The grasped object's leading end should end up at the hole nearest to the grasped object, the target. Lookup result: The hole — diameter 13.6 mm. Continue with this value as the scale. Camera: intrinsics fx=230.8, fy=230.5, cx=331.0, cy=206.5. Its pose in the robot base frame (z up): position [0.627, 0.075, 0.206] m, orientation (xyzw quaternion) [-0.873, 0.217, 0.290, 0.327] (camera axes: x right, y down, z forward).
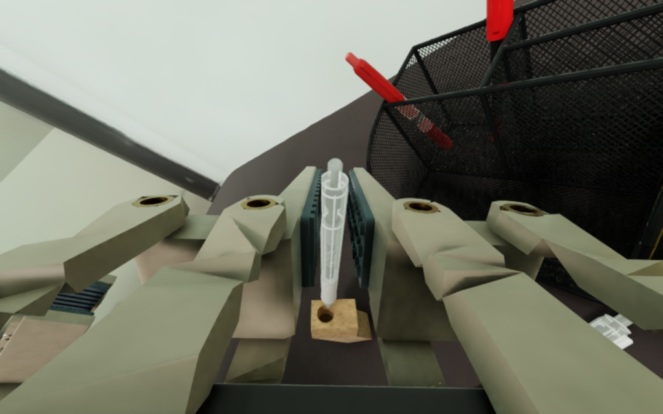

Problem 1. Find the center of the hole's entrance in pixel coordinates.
[325, 313]

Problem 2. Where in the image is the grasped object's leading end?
[328, 304]

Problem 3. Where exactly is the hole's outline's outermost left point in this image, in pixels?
[316, 313]

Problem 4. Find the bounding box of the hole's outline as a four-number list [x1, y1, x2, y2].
[317, 305, 334, 322]

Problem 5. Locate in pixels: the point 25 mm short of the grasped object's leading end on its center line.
[328, 293]

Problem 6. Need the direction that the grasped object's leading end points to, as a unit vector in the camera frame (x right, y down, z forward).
[-0.03, 0.66, 0.75]

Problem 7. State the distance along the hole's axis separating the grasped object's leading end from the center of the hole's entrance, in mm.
1.0

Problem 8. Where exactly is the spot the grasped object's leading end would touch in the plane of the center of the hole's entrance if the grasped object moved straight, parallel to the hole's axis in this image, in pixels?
[328, 305]

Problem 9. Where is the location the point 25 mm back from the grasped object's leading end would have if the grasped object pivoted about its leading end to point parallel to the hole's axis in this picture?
[328, 291]

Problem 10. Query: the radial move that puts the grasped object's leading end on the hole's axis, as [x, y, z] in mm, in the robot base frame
[-2.4, -6.0, 2.2]

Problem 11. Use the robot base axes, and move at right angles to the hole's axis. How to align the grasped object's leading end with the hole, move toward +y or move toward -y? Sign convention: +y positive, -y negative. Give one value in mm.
-6.0

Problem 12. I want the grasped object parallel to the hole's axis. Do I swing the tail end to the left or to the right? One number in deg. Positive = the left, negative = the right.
0.9

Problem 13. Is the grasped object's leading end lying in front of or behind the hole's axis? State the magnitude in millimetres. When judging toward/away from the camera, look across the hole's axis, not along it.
6.5 mm behind

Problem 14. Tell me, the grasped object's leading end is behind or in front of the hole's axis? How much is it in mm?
6.5 mm behind

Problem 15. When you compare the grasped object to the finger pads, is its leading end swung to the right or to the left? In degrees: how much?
0.5° left

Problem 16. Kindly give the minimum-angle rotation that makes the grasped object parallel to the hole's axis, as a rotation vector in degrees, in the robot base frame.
[-3, 0, 3]

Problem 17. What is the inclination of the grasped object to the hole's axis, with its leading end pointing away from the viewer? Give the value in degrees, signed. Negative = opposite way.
3.8
